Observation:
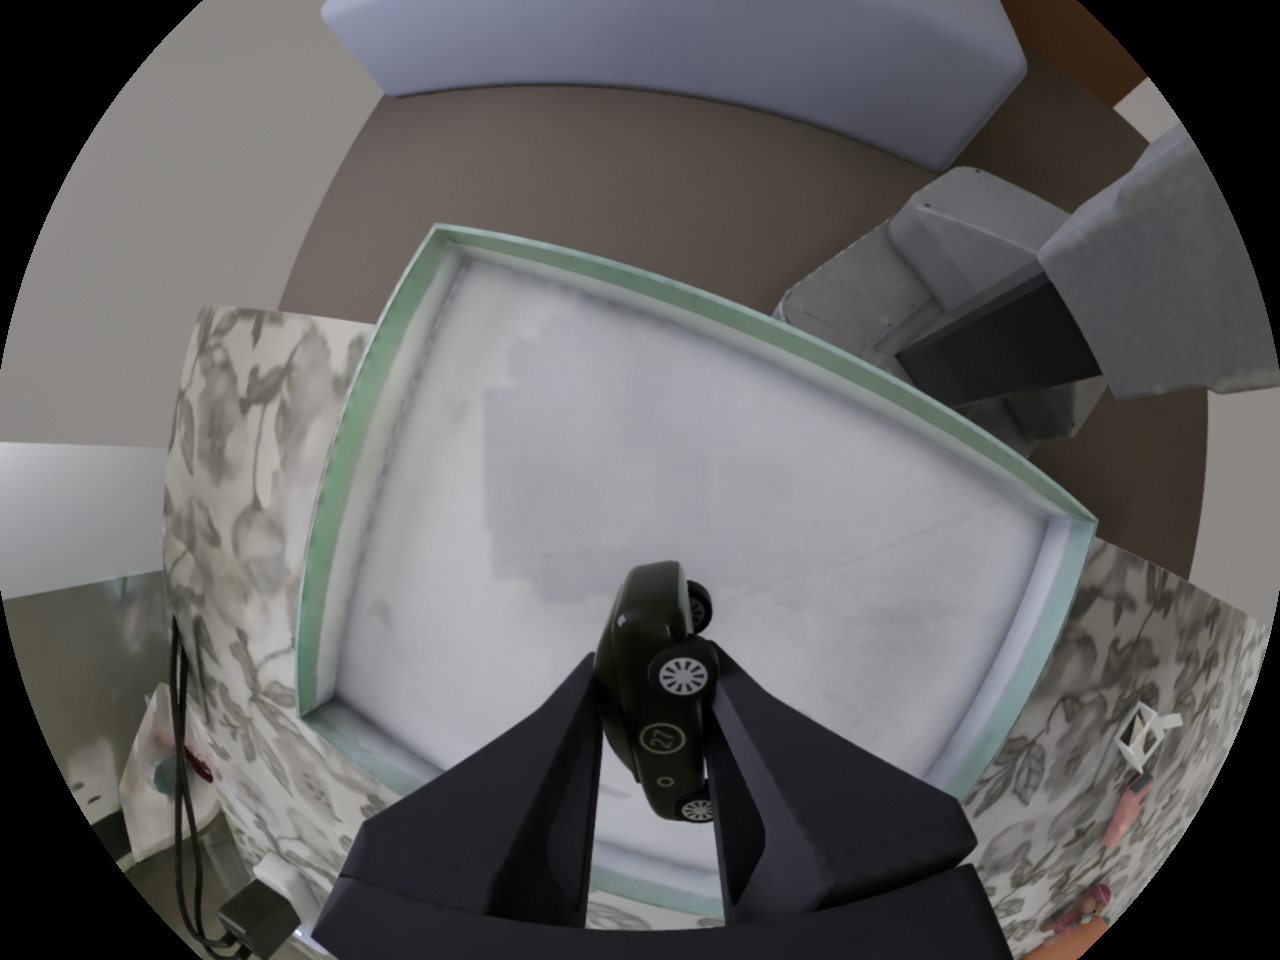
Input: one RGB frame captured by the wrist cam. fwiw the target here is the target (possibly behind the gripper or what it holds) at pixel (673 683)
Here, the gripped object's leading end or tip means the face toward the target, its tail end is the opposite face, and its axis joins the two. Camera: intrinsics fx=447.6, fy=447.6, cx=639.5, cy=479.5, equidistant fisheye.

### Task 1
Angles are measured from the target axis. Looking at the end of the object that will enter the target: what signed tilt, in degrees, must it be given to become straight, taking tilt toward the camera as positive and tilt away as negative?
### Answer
-11°
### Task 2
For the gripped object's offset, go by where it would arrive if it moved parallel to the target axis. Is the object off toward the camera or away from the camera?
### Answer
toward the camera
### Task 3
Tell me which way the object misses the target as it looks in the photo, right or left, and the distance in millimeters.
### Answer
Right, 2 millimeters
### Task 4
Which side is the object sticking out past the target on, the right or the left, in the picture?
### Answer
right
